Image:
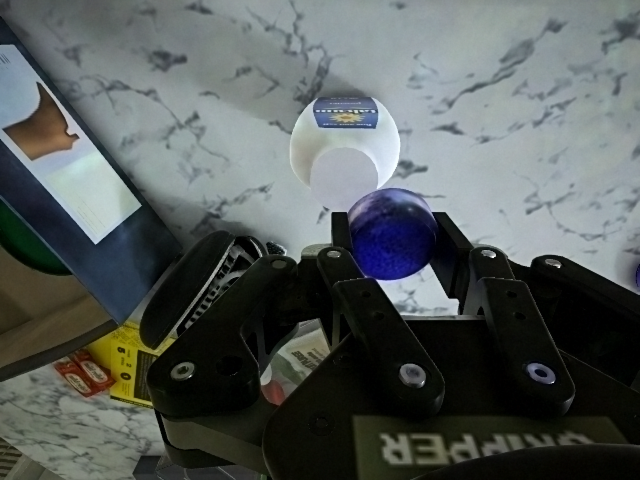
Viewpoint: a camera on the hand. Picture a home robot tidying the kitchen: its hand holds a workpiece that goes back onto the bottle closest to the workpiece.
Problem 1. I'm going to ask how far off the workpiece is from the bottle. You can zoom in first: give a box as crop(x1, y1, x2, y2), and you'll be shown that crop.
crop(260, 60, 530, 330)
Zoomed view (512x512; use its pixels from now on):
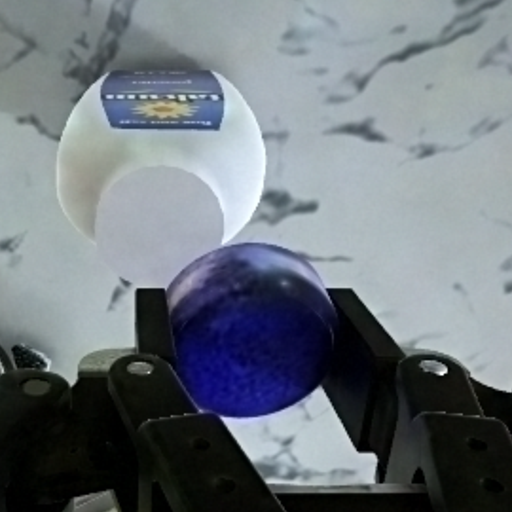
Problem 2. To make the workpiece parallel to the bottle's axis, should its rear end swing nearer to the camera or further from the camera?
Nearer
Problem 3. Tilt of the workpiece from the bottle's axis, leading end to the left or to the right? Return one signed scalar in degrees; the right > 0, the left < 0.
-3
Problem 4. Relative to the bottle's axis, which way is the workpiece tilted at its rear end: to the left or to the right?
Right
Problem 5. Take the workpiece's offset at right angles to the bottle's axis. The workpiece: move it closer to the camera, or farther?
Closer
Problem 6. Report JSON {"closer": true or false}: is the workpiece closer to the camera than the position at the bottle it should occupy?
{"closer": false}
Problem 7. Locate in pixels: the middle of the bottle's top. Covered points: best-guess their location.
[159, 229]
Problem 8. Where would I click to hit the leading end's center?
[241, 316]
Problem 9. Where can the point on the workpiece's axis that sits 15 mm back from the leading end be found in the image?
[251, 354]
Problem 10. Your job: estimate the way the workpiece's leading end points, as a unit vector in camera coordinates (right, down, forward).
[-0.01, -0.59, 0.81]
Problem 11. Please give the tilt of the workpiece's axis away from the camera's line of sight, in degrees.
36°
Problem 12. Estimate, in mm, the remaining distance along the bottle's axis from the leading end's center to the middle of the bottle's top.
36.4 mm
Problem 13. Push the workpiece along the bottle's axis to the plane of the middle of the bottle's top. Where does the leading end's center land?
[228, 256]
